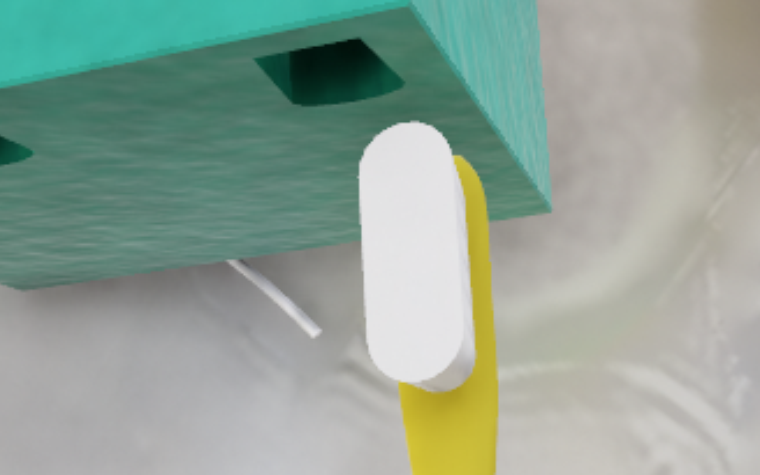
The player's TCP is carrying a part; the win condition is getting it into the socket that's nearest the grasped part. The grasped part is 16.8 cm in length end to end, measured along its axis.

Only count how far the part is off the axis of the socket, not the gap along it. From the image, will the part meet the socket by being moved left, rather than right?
Yes

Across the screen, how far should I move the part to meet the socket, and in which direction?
9.7 mm to the left

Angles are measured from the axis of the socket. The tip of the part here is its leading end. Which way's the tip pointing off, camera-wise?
Away from the camera.
